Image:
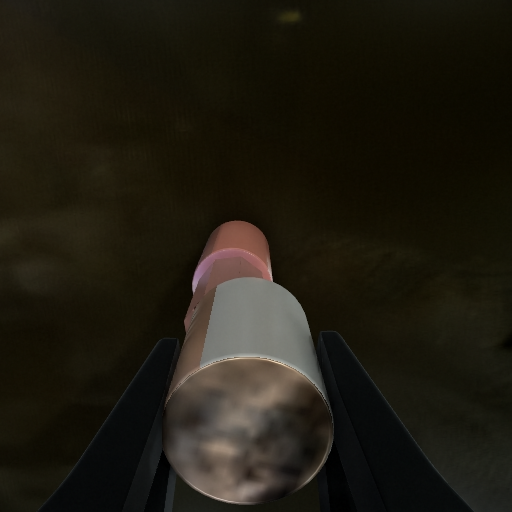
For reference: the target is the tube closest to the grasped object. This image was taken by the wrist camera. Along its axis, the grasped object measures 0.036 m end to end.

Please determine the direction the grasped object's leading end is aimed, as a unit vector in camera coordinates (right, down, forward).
[-0.01, -0.27, 0.96]
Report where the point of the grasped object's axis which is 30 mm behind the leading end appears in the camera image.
(247, 412)
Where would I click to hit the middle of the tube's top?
(226, 331)
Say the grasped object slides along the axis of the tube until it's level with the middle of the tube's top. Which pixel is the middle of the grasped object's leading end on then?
(249, 316)
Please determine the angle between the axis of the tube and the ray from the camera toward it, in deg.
24°
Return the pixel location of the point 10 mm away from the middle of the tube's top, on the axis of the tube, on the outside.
(223, 350)
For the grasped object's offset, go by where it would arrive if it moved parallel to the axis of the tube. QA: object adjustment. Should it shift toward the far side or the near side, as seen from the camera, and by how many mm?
Far side, 4.4 mm
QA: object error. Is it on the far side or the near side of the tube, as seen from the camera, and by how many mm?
Near side, 4.4 mm
